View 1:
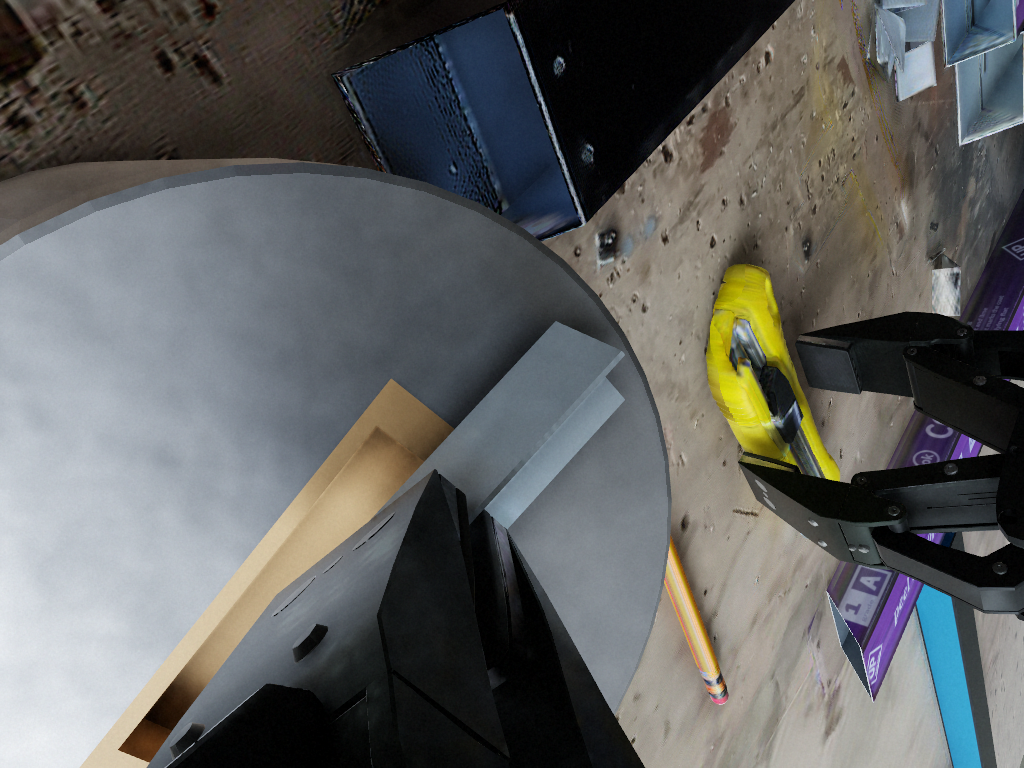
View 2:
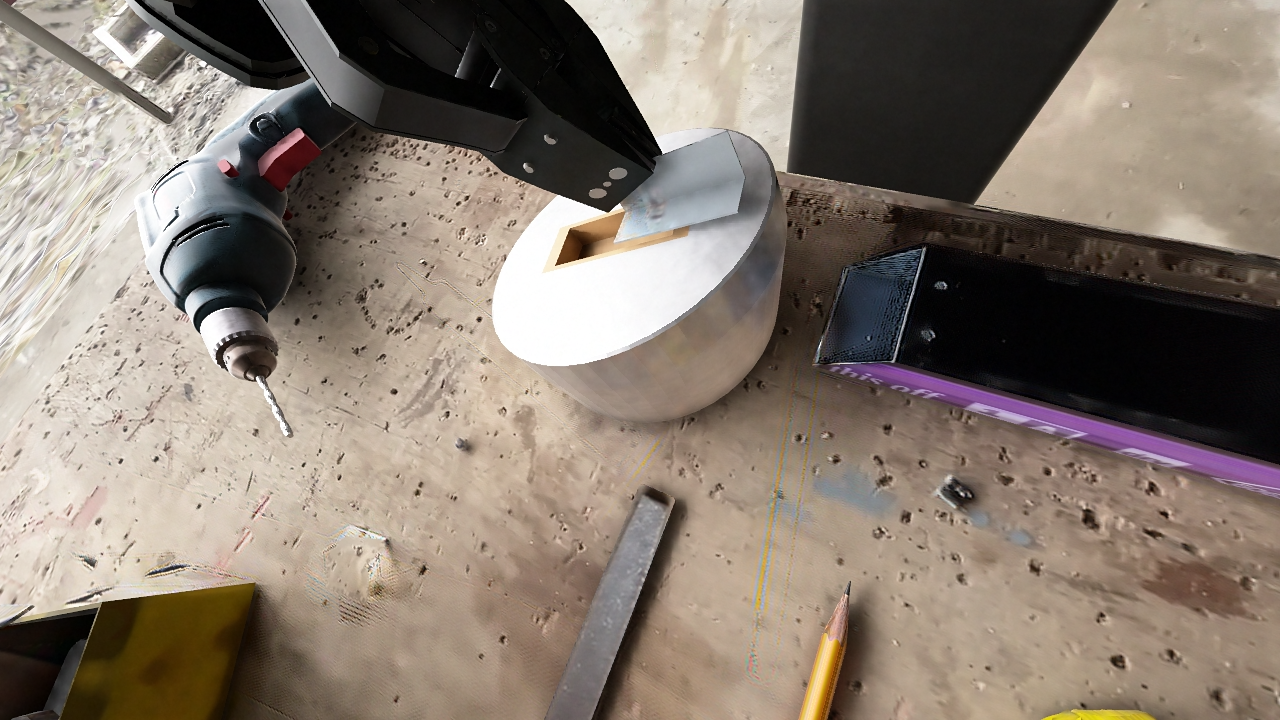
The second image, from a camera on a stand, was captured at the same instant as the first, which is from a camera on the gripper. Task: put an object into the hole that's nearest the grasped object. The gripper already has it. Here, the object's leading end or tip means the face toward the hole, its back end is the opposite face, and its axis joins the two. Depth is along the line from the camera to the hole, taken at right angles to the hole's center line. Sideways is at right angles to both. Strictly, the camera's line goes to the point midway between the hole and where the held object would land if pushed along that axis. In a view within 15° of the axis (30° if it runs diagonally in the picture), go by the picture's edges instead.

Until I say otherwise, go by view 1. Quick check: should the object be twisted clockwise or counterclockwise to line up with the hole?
counterclockwise
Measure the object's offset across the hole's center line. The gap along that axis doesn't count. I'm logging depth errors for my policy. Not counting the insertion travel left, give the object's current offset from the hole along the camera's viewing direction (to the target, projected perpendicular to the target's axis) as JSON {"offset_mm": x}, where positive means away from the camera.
{"offset_mm": -2.1}
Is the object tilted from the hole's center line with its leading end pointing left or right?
Right
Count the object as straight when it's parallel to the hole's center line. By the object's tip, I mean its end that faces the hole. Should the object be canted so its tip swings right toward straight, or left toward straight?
Left
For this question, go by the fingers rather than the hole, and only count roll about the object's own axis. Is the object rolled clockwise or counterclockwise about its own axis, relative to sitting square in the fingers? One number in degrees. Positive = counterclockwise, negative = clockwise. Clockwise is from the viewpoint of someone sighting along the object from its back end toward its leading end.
0
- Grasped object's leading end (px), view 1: (477, 483)
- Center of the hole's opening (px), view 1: (315, 620)
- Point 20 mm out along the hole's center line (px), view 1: (360, 702)
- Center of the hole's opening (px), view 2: (615, 231)
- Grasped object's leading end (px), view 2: (676, 212)
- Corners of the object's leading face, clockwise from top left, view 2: (627, 212), (746, 177), (738, 212), (614, 244)
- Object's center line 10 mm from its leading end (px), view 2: (663, 189)
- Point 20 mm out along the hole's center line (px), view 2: (587, 189)
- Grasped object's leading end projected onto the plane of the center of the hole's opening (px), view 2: (680, 220)
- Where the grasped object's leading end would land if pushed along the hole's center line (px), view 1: (466, 474)
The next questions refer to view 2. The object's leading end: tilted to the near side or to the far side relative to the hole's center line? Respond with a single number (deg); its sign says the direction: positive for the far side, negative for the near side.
-2
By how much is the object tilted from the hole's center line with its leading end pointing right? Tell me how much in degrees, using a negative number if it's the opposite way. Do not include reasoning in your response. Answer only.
1
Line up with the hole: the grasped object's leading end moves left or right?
Left
